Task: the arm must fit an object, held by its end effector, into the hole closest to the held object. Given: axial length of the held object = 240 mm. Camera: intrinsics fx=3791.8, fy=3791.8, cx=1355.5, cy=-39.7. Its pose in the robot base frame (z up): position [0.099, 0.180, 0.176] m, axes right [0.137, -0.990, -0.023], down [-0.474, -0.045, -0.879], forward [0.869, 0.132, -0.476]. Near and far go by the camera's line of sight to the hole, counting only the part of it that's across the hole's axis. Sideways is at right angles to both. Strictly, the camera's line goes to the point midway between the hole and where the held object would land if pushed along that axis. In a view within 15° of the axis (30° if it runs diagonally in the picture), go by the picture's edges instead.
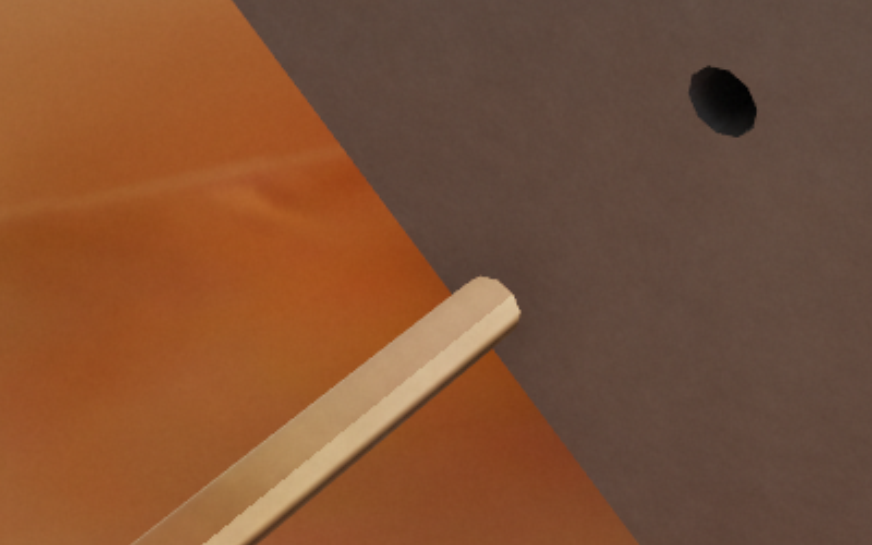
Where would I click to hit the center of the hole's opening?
[722, 101]
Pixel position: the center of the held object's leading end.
[491, 305]
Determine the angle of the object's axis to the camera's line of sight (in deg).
47
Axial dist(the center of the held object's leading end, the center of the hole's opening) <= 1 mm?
No
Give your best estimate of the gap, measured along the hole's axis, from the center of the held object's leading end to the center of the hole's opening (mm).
25
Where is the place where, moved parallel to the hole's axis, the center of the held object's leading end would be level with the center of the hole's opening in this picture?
[721, 106]
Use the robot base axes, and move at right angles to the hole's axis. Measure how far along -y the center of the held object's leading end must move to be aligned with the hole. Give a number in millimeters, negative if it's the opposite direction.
0
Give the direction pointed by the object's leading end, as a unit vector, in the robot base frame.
[0.96, -0.27, -0.06]
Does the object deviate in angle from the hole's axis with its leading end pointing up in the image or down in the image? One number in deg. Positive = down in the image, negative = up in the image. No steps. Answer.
2
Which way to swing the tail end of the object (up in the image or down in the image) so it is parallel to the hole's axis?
Down
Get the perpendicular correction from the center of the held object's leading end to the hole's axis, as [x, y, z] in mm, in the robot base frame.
[0.0, -0.1, 0.4]
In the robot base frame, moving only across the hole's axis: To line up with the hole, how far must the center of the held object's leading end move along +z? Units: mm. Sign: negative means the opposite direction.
0
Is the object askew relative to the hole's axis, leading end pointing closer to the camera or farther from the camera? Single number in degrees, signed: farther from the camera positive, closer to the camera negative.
3
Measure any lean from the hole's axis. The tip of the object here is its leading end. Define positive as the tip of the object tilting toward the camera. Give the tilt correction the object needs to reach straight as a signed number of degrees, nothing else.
3
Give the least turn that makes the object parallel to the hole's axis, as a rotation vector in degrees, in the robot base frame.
[-1, -3, -1]
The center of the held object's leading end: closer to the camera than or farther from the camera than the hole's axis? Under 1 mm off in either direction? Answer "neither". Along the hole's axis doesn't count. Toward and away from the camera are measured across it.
neither
